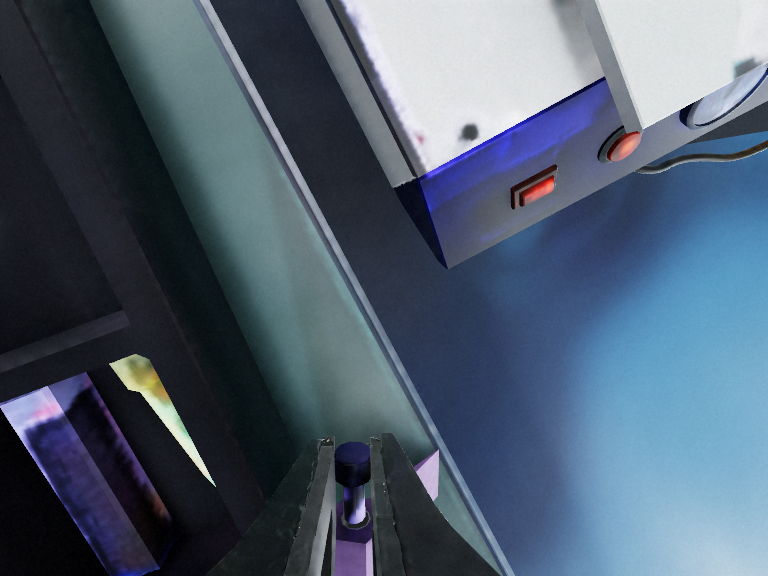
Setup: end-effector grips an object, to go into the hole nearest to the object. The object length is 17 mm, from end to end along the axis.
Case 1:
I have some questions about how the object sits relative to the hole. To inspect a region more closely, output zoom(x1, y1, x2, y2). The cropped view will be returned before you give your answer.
zoom(290, 420, 430, 560)
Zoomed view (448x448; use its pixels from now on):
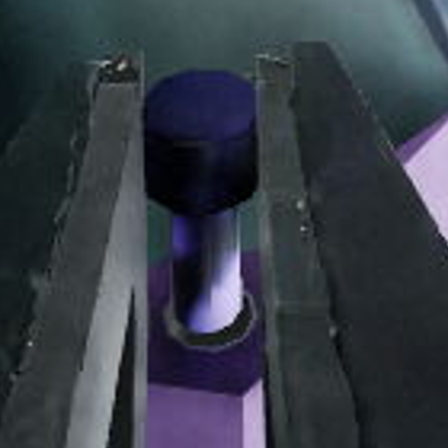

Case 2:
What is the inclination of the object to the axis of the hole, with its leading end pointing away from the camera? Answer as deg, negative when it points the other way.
0

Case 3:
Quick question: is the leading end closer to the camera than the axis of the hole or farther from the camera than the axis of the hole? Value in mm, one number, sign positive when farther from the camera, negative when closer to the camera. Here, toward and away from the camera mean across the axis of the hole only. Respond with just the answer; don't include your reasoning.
-1.9

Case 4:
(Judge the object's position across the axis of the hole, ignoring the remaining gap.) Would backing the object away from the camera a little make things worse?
No
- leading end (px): [206, 311]
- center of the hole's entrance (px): [210, 314]
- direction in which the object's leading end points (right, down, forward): [0.01, 0.98, 0.22]
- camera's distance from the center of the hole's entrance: 11.2 cm
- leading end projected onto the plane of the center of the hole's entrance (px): [207, 334]
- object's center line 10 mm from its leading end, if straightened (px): [204, 189]
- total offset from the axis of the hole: 1.9 mm
